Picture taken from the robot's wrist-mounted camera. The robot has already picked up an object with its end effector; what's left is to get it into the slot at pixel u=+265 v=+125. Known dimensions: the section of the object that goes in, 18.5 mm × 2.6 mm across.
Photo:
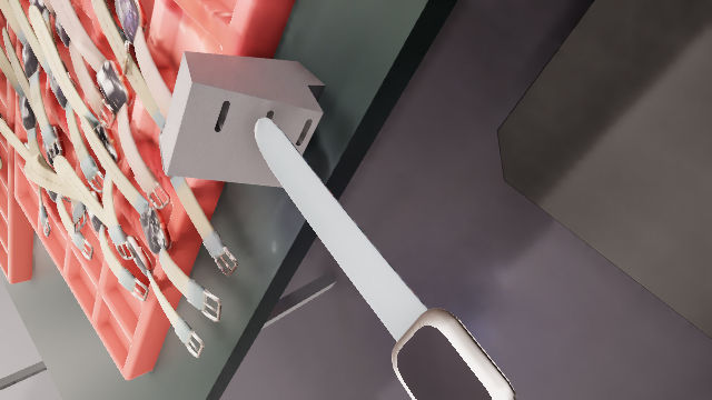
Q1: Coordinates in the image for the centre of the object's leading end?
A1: [257, 123]
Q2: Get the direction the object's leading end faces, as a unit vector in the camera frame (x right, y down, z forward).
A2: [-0.55, -0.67, 0.51]
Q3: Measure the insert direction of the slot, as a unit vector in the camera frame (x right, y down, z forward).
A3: [-0.38, -0.70, 0.61]
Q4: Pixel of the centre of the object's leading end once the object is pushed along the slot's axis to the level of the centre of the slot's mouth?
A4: [254, 116]
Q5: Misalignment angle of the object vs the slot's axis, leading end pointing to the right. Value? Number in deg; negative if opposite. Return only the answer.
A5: -10
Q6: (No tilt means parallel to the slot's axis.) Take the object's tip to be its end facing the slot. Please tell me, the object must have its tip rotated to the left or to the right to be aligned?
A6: To the right.
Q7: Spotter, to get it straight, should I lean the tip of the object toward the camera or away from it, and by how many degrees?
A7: Away from the camera, 5°
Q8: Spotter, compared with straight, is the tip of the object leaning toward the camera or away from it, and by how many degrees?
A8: Toward the camera, 5°
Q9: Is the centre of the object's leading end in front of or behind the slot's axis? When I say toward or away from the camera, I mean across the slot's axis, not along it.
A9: In front
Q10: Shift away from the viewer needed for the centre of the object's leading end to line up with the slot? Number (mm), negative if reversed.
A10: +8
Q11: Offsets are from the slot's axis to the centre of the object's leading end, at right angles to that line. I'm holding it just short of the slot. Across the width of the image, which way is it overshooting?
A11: To the left.
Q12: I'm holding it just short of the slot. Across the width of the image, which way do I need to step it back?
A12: To the right.
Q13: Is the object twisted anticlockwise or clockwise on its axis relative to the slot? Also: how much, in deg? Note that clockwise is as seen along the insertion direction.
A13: 1 degree clockwise
